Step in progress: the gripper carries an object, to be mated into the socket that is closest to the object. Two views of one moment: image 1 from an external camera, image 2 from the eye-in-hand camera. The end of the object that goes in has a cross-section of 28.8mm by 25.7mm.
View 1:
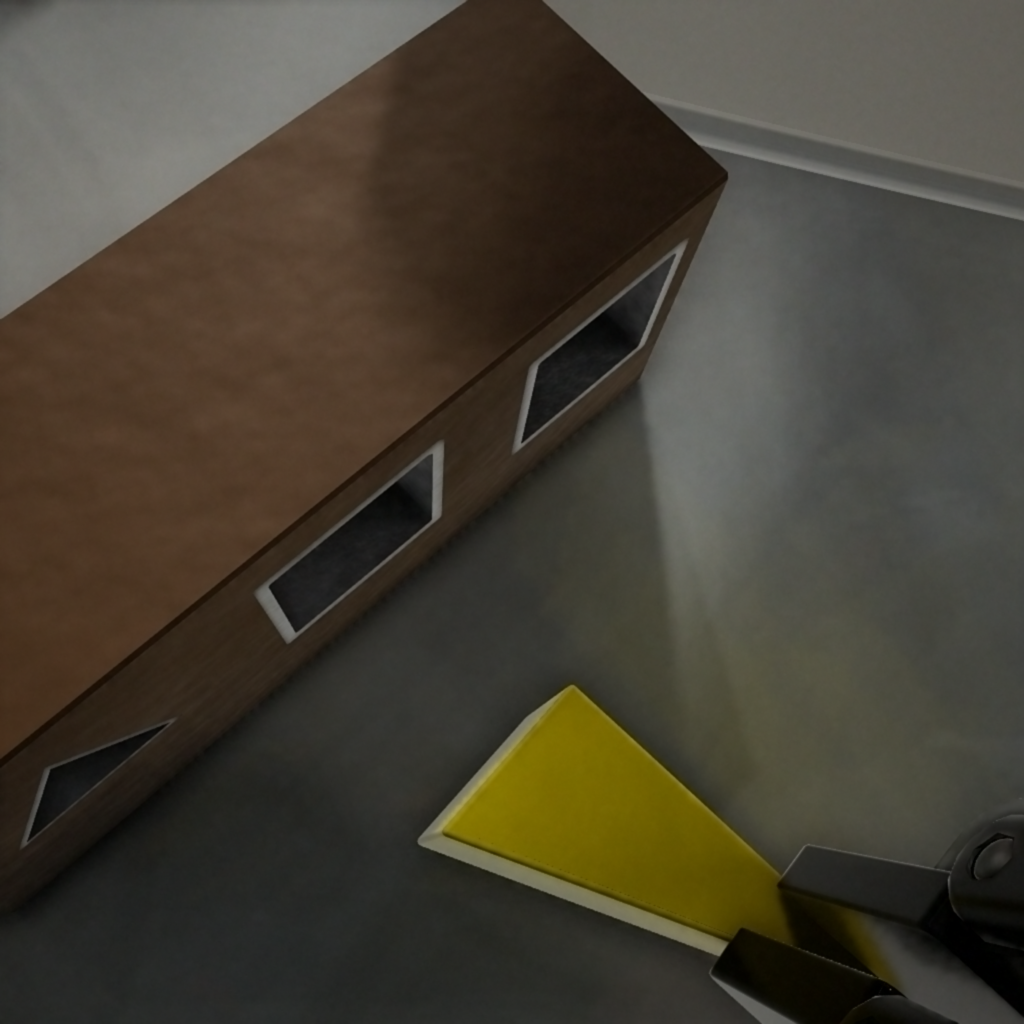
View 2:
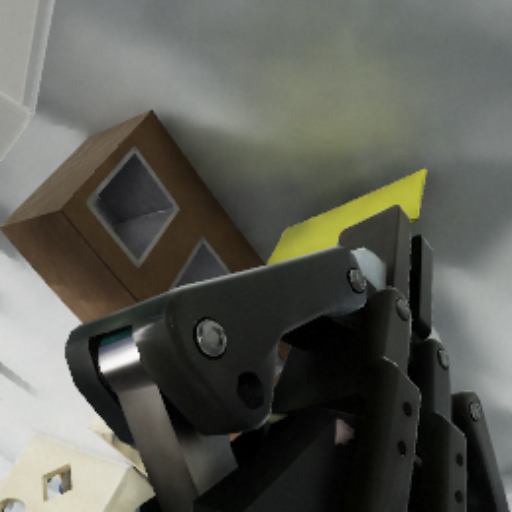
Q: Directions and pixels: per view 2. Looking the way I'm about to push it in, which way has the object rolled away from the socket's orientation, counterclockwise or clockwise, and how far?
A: Clockwise, 5.9°.
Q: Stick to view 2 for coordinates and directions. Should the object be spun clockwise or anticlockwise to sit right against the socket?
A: anticlockwise
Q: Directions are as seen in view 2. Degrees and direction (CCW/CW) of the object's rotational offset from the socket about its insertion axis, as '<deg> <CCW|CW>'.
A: 5.9 CW
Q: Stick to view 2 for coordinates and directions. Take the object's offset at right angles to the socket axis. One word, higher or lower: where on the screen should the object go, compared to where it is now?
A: lower
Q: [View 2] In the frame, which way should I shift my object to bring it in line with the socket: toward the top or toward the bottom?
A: bottom
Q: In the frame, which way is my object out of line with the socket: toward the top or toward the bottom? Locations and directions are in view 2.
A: top
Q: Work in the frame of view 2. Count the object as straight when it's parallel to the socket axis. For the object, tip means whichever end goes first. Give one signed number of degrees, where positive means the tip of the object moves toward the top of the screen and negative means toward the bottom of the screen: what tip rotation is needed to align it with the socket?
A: 6.5
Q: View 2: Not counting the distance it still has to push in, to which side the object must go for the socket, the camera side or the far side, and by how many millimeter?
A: To the camera side, 9.6 mm.
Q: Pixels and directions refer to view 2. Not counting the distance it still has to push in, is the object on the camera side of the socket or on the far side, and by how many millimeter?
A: On the far side, 9.6 mm.
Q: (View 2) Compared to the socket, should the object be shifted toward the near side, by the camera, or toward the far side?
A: Toward the near side, 9.6 mm.
